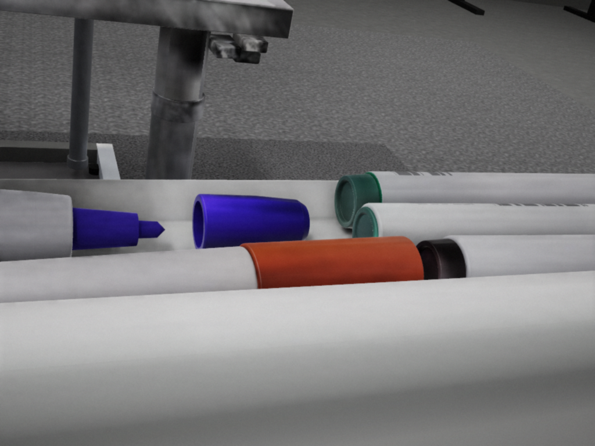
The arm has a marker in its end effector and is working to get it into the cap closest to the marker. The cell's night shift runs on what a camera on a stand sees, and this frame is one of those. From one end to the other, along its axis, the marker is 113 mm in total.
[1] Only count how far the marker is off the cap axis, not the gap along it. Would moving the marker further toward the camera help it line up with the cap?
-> No
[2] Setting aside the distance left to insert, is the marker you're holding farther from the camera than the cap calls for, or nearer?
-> Nearer
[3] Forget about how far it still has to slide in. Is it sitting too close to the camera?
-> Yes
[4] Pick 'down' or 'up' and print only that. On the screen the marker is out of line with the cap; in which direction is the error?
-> down
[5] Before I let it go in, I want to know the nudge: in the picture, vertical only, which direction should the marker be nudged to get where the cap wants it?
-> Up
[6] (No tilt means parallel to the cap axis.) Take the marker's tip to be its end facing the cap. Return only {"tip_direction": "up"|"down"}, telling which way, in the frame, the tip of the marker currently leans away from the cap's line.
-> {"tip_direction": "down"}
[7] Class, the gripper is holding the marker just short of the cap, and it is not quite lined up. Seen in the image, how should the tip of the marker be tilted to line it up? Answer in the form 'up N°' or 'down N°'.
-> up 2°
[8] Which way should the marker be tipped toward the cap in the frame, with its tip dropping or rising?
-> rising
